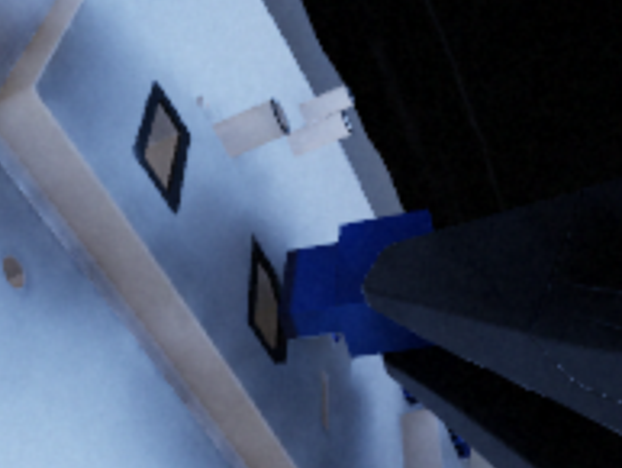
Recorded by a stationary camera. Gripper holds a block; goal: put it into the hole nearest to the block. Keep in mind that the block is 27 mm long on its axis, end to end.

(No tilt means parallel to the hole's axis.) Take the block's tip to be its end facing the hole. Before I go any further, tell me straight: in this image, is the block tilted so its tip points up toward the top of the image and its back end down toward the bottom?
Yes
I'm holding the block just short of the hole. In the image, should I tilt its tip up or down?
Down
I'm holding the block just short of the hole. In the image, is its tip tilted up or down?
Up
